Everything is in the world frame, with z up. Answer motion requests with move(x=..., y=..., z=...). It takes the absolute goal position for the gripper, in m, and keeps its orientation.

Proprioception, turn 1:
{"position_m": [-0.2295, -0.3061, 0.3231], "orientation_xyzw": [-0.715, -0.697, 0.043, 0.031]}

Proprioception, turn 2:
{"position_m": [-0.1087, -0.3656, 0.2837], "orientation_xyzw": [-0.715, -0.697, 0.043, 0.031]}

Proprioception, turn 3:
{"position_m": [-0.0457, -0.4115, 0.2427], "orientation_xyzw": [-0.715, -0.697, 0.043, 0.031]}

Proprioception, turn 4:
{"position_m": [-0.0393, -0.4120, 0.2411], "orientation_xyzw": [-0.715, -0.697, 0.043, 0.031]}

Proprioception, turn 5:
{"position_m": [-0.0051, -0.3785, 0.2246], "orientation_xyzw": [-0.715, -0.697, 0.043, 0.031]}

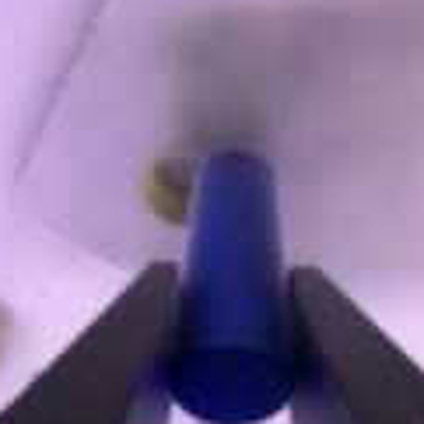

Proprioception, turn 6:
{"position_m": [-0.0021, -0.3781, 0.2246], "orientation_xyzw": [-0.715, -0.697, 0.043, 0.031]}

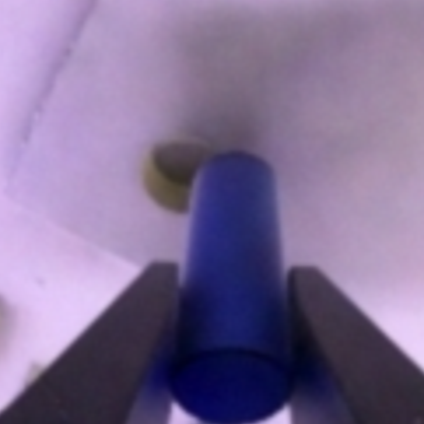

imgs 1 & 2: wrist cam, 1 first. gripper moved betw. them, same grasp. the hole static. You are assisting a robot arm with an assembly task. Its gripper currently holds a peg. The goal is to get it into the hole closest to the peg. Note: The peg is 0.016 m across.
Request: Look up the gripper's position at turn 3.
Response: [-0.0457, -0.4115, 0.2427]

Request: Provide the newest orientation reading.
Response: [-0.715, -0.697, 0.043, 0.031]

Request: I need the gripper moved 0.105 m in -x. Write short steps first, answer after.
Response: Now at [-0.0021, -0.3781, 0.2246]
Move by [-0.1050, 0.0000, 0.0000]
x: -0.0021 - 0.1050 = -0.1071
y: -0.3781 + 0.0000 = -0.3781
z: 0.2246 + 0.0000 = 0.2246
Answer: move(x=-0.1071, y=-0.3781, z=0.2246)
